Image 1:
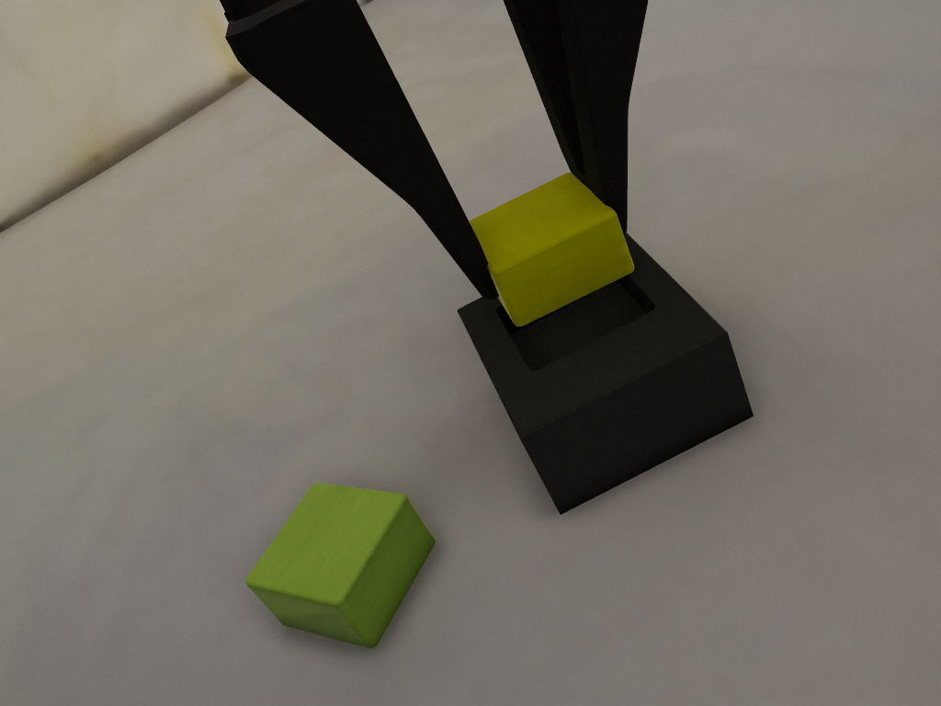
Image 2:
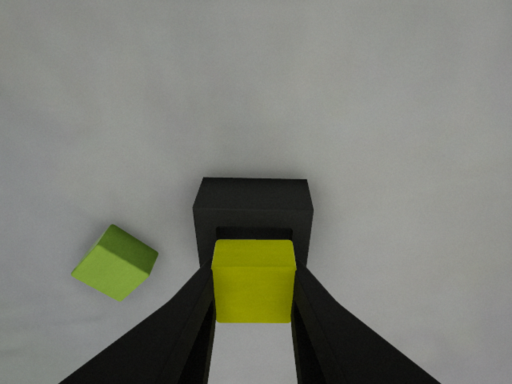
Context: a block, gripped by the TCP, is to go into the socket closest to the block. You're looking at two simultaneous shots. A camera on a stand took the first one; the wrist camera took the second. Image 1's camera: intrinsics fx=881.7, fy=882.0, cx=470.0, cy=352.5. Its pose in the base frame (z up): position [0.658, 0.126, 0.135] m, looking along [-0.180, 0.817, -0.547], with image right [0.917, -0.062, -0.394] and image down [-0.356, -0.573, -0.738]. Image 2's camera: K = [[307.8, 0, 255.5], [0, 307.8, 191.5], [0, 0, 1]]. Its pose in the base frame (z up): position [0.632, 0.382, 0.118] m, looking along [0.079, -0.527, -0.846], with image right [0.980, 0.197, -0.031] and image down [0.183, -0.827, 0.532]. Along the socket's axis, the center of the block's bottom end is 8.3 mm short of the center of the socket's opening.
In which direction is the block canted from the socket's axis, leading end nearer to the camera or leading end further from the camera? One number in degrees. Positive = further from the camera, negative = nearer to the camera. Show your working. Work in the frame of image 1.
If it were straight, the block would be seen about 59° from end-on
It's seen about 60° from end-on
Its back end leans 60 - 59 = 1° further from the camera, so its leading end points nearer to the camera
Answer: -1
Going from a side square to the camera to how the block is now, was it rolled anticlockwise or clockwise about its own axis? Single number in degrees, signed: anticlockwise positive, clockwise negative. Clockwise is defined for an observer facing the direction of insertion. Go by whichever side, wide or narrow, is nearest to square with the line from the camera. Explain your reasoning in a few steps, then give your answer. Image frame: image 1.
Across its leading end, its midline runs from [500, 302] to [613, 246]
Square to the camera, that would run from [498, 297] to [615, 250]
So it's rolled about 8° anticlockwise
Answer: 8
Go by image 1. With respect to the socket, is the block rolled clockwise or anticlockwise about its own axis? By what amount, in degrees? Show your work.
Across its leading end, its midline runs from [500, 302] to [613, 246]
Matched to the socket, that would run from [499, 301] to [613, 246]
So it's rolled about 0°
Answer: 0°
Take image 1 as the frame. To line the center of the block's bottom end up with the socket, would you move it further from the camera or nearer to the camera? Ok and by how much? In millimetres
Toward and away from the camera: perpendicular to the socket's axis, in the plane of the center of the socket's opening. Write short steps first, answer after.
Image 1: leading end at [556, 274], socket at [570, 308]
Image 2: leading end at [254, 266], socket at [254, 255]
Let g be the gap along the axis, d the offset away from image 1's camera, and s the offset to the right in image 1
s ≈ 0.1 mm
In image 1 it looks 8.2 mm out along the axis: 0.83 g + 0.55 d = 8.2
In image 2 it looks 4.2 mm out along the axis: 0.69 g - 0.72 d + 0.06 s = 4.2
Solving: g = 8.4 mm, d = 2.2 mm
Answer: Nearer, 2.2 mm
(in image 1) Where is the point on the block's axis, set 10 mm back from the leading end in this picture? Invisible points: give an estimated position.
[541, 237]
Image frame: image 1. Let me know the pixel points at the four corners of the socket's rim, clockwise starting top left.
[494, 308], [605, 250], [658, 307], [531, 373]
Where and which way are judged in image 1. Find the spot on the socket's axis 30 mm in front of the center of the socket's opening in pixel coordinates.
[522, 197]
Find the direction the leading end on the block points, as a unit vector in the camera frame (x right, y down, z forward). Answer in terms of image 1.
[0.37, 0.76, 0.53]
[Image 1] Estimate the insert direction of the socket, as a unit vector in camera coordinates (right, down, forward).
[0.39, 0.74, 0.55]
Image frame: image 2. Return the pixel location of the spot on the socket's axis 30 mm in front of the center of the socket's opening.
[250, 319]
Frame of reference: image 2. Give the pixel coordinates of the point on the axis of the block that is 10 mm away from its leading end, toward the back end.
[253, 287]
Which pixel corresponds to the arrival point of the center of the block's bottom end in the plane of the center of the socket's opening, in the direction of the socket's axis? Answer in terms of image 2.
[254, 251]
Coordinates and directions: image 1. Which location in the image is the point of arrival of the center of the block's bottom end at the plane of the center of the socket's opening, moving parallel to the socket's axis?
[569, 303]
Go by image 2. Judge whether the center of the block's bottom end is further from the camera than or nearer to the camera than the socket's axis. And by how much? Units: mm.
Nearer, 2.2 mm
